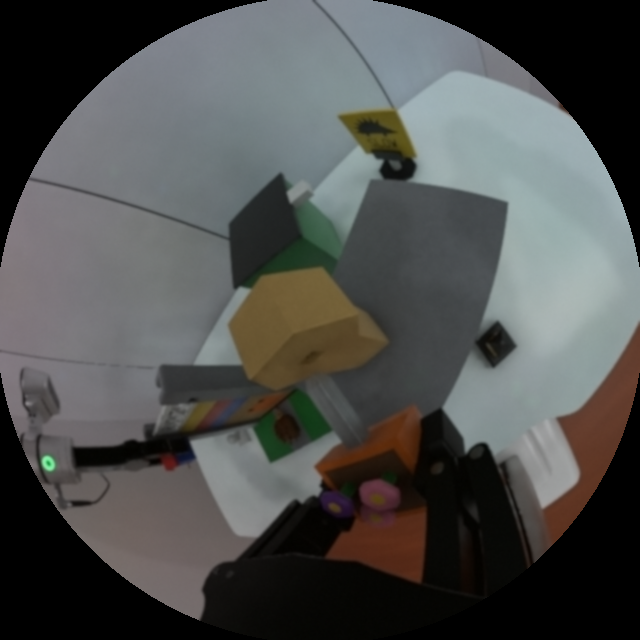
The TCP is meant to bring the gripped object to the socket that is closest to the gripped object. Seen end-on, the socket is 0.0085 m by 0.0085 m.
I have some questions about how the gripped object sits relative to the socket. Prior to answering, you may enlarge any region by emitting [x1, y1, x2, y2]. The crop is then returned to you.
[230, 340, 350, 460]
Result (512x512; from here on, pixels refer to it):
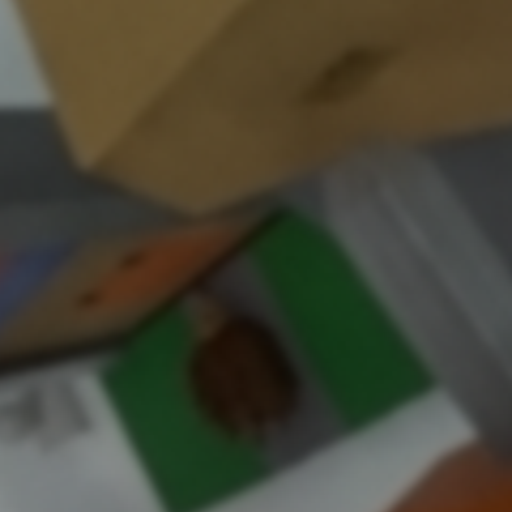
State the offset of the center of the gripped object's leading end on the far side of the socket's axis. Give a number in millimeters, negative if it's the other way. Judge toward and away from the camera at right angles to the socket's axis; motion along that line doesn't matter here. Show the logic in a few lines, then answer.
Leading end at (351, 150), socket at (348, 76)
Gap along the axis ≈ 7.7 mm
Pushed straight in, it lands at (305, 72)
Its miss has a component of 25.2 px closer to the camera
Scale that way ≈ 4.19 px/mm
Offset = 25.2 / 4.19 = 6.0 mm
=> -6.0
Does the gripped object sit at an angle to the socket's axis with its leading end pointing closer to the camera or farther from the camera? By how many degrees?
Closer, 11°
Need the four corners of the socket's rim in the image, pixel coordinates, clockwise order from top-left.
(287, 106), (350, 47), (407, 47), (347, 102)
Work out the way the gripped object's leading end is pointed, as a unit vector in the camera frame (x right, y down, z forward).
[-0.56, -0.78, 0.27]
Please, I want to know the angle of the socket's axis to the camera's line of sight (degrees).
70°
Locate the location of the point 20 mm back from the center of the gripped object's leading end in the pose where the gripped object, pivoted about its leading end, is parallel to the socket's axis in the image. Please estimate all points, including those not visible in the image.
(484, 369)
